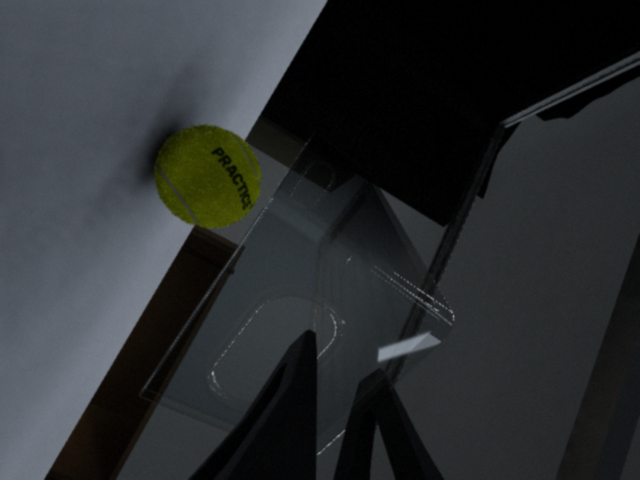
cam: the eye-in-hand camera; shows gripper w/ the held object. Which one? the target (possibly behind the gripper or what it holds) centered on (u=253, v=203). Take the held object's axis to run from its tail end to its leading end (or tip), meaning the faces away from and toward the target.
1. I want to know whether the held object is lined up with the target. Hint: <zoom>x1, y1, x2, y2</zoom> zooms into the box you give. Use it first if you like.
<zoom>40, 100, 420, 480</zoom>
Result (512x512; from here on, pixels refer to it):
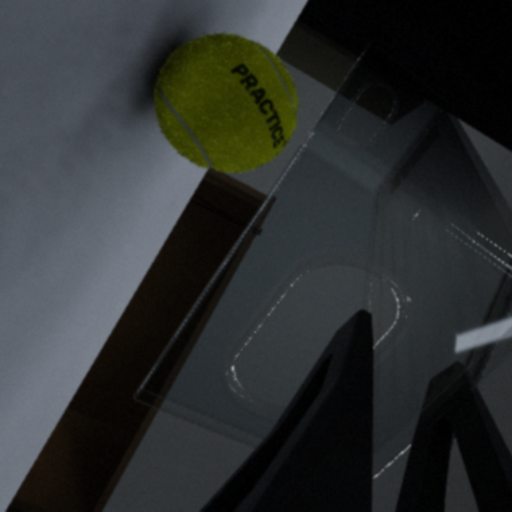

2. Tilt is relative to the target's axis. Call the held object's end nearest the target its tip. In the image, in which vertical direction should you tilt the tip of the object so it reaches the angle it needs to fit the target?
Down

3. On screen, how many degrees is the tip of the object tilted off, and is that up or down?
5°, up

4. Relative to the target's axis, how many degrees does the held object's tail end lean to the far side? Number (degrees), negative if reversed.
1

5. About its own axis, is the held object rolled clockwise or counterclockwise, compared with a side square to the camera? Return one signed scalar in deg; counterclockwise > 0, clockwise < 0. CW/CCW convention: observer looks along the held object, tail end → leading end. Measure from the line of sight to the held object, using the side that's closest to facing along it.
20

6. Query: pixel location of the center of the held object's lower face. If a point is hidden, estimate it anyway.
[304, 139]

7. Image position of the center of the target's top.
[288, 139]

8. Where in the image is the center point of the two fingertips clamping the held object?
[401, 346]

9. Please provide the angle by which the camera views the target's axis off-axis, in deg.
88

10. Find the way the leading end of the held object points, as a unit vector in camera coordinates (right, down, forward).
[-0.81, -0.55, -0.20]

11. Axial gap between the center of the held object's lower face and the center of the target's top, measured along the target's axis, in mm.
7.3 mm

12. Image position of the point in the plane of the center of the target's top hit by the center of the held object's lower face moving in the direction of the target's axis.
[291, 132]

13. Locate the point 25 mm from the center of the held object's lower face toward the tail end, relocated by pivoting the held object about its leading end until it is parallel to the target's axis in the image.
[347, 164]
